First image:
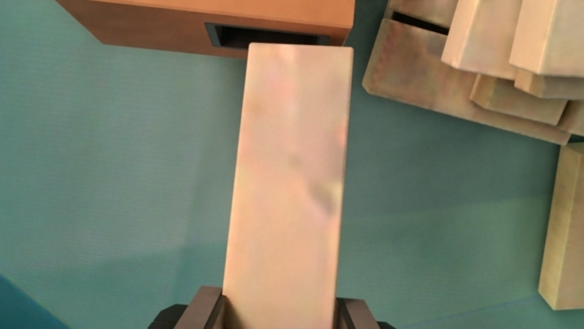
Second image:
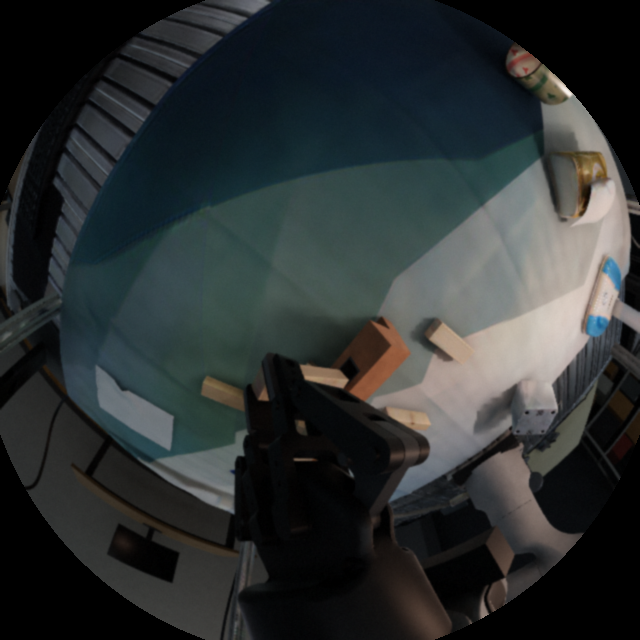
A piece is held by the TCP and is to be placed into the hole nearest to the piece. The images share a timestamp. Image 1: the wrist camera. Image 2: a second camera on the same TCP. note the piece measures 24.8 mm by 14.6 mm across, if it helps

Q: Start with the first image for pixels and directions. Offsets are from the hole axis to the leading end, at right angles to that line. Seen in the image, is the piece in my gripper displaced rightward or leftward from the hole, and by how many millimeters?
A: Rightward, 9.3 mm

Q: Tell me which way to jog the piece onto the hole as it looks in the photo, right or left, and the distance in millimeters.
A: Left, 9.3 millimeters

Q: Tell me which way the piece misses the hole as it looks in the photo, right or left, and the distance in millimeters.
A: Right, 9.3 millimeters

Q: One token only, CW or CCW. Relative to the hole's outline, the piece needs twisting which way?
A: CW

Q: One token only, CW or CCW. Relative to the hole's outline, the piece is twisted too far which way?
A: CCW

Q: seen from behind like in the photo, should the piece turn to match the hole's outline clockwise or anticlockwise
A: clockwise

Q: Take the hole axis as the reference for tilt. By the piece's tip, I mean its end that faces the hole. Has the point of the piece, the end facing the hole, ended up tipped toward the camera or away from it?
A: Away from it

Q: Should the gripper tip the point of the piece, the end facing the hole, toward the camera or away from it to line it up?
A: Toward the camera

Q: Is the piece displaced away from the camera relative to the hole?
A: No

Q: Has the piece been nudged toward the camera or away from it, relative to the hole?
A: Toward it

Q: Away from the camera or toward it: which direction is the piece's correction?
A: Away from the camera.
